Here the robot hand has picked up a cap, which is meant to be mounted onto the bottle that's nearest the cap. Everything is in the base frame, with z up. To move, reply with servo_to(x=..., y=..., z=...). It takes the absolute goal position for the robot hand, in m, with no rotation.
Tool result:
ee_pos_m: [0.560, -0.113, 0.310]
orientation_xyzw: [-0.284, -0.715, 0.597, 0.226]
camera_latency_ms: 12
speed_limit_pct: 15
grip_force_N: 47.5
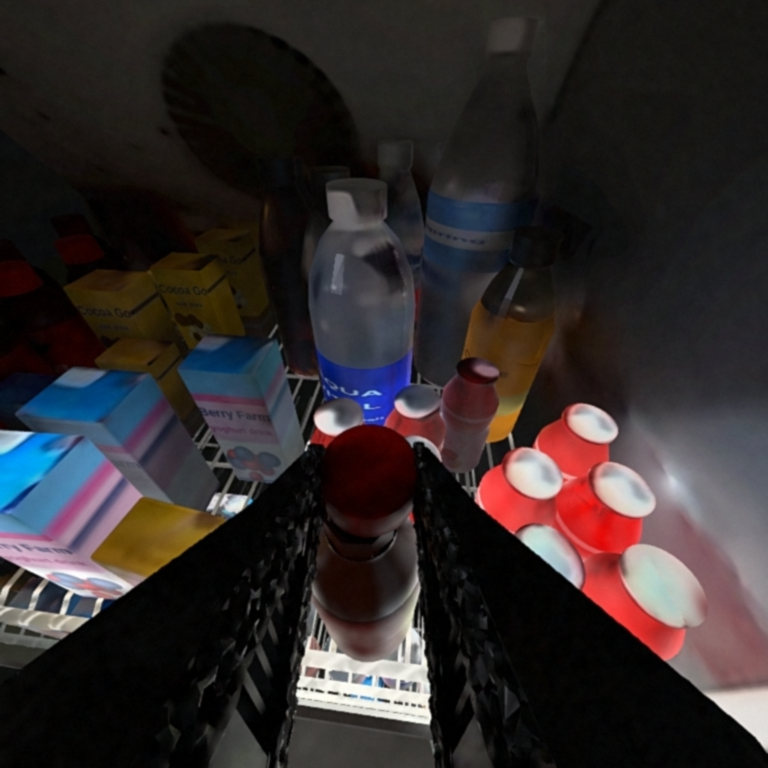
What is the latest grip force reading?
47.5 N

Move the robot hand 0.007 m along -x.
servo_to(x=0.553, y=-0.113, z=0.310)
